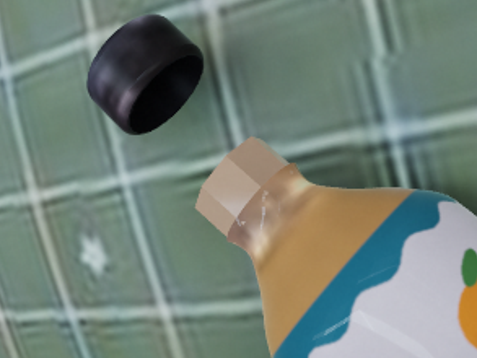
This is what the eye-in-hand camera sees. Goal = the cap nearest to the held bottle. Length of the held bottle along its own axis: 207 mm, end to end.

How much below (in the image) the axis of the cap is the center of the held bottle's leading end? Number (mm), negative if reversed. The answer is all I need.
3.7
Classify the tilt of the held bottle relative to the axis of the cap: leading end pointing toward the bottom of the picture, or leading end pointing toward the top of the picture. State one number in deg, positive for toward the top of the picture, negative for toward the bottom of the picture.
-1
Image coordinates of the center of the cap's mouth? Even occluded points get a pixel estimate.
(166, 94)
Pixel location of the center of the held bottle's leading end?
(228, 172)
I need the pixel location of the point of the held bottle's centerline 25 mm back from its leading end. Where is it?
(301, 237)
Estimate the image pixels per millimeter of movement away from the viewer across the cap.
1.5
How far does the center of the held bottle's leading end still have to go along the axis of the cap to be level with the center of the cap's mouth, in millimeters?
27.3 mm
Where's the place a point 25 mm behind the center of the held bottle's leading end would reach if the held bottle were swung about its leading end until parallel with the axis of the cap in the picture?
(300, 238)
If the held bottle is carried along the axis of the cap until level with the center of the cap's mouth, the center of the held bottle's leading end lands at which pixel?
(157, 104)
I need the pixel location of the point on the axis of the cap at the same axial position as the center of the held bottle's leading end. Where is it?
(238, 161)
